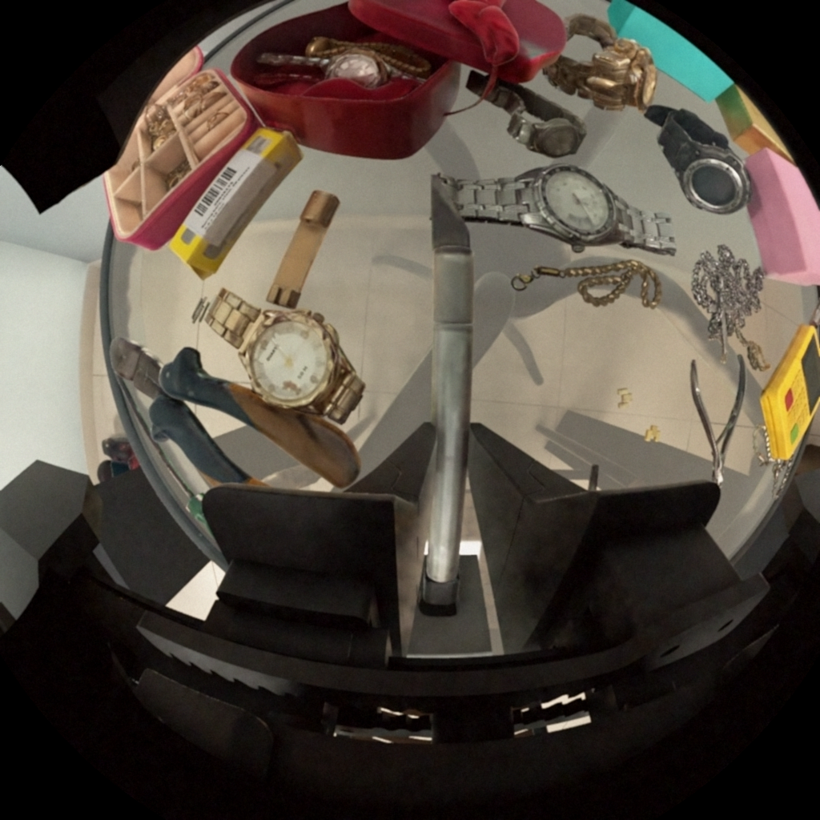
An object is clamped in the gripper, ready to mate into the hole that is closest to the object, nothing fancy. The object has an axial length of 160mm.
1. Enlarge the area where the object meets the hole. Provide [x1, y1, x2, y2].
[370, 500, 530, 660]
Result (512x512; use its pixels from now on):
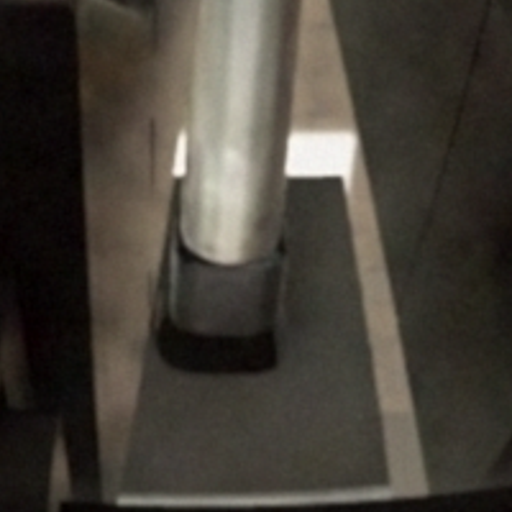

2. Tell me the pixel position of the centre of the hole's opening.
(221, 323)

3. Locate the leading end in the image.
(224, 304)

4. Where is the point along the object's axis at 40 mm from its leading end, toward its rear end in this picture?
(241, 69)

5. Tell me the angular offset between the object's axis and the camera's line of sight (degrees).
43°

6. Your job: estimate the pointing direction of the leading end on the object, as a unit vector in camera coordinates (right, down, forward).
[0.00, 0.97, 0.25]

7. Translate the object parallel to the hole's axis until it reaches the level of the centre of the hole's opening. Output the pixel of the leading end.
(223, 311)

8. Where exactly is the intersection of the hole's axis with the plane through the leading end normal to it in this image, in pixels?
(222, 316)

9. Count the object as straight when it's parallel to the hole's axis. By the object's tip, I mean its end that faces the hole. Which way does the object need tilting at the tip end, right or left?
Left

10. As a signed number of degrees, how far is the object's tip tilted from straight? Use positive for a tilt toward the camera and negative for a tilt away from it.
+10°

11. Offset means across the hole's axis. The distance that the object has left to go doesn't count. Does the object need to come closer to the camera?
Yes.
